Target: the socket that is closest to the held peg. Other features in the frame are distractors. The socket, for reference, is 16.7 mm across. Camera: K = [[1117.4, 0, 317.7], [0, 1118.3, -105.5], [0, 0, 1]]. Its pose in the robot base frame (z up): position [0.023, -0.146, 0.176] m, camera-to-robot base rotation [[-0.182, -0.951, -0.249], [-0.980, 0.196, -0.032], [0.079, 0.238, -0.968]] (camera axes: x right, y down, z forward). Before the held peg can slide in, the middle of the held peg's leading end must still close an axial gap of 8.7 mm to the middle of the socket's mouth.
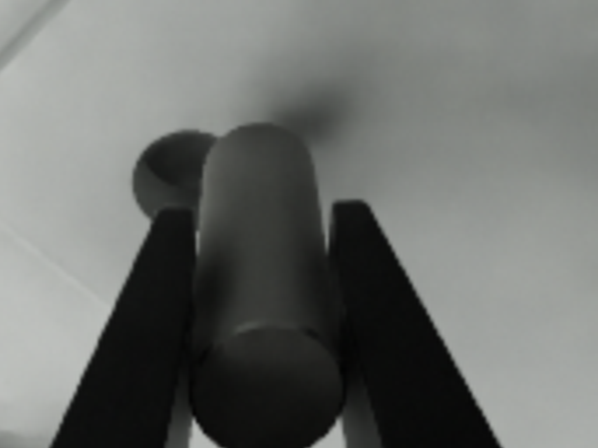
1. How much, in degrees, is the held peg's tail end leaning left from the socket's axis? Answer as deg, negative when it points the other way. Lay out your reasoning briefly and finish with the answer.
Leading end at [258, 173]
30 mm back along its center line: [263, 288]
If it were straight, that would be at [266, 296]
The difference has a component of 2.5 px left
At about 8.51 px/mm, that's 2.5 / 8.51 = 0.3 mm
Its tail end leans asin(0.3 / 30) = 1° that way, so its leading end points right
So: +1
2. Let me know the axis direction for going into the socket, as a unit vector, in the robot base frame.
[0.00, 0.00, -1.00]
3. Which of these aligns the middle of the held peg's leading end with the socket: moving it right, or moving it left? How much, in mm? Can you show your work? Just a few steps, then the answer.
Leading end at [258, 173], socket at [188, 182]
Gap along the axis ≈ 8.7 mm
Pushed straight in, it lands at [257, 146]
Its miss has a component of 68.3 px right
Scale that way ≈ 6.62 px/mm
Offset = 68.3 / 6.62 = 10.3 mm
So: 10.3 mm left
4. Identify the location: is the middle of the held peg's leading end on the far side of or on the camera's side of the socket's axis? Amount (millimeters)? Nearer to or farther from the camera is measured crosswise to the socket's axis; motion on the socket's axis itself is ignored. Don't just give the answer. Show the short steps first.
Leading end at [258, 173], socket at [188, 182]
Gap along the axis ≈ 8.7 mm
Pushed straight in, it lands at [257, 146]
Its miss has a component of 35.3 px towards the camera
Scale that way ≈ 6.04 px/mm
Offset = 35.3 / 6.04 = 5.8 mm
So: 5.8 mm to the camera's side
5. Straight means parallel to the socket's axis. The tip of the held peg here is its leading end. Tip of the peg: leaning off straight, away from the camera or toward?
Away
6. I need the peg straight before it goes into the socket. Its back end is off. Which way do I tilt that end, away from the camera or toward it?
Away from the camera.
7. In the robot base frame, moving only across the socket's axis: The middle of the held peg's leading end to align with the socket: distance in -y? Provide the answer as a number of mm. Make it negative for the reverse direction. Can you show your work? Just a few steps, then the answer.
Move right ≈ -10.3 mm, along [-0.21, -0.98, 0.00]
Move away from the camera ≈ 5.9 mm, along [-0.98, 0.21, 0.00]
y: -10.3 × -0.98 + 5.9 × 0.21 = 11.3 mm
So: -11.3
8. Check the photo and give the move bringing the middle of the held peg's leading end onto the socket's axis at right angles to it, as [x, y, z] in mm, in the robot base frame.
[-3.6, 11.3, 0.0]
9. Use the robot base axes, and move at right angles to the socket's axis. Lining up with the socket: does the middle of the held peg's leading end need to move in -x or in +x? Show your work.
Move right ≈ -10.3 mm, along [-0.21, -0.98, 0.00]
Move away from the camera ≈ 5.9 mm, along [-0.98, 0.21, 0.00]
x: -10.3 × -0.21 + 5.9 × -0.98 = -3.6 mm
So: -x
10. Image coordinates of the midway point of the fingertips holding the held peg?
[251, 226]
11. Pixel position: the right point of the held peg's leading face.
[314, 173]
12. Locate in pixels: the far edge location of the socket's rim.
[188, 232]
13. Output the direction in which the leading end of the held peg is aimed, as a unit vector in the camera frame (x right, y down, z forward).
[-0.07, -0.21, 0.98]
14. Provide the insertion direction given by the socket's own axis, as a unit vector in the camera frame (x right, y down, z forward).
[-0.08, -0.24, 0.97]
